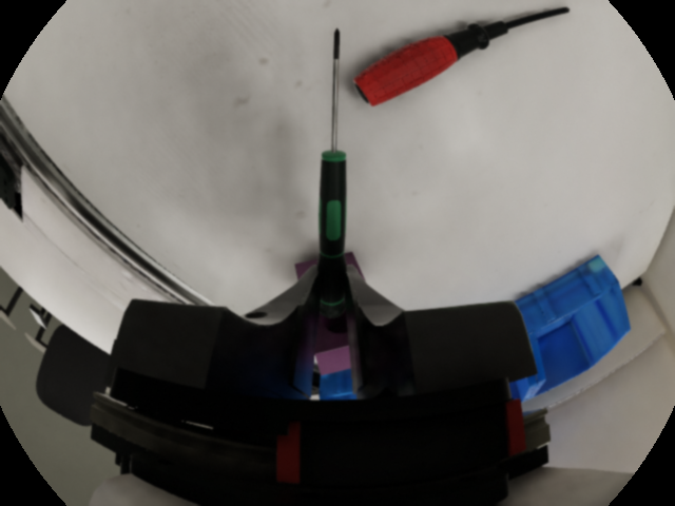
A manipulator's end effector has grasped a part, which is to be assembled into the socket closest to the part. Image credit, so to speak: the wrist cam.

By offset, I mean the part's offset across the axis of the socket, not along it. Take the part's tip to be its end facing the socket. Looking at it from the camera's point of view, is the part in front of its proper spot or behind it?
behind

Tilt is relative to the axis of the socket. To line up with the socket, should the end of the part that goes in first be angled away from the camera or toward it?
away

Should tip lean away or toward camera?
away

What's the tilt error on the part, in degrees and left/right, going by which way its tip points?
4° left

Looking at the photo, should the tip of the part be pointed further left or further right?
It should be pointed further right.

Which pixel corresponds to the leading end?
(331,307)

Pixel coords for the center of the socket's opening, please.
(339,317)

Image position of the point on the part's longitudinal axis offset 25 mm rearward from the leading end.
(331,280)

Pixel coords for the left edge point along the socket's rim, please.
(321,318)

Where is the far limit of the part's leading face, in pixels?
(330,296)

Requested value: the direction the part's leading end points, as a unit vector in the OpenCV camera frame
[-0.03, 0.76, 0.65]

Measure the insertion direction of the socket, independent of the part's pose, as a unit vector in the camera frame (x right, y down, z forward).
[0.04, 0.72, 0.70]

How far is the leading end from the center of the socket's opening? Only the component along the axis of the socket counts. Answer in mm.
9.6 mm

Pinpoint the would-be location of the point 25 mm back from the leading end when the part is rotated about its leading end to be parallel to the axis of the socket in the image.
(328,282)

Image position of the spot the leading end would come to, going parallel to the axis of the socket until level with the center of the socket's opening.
(331,315)
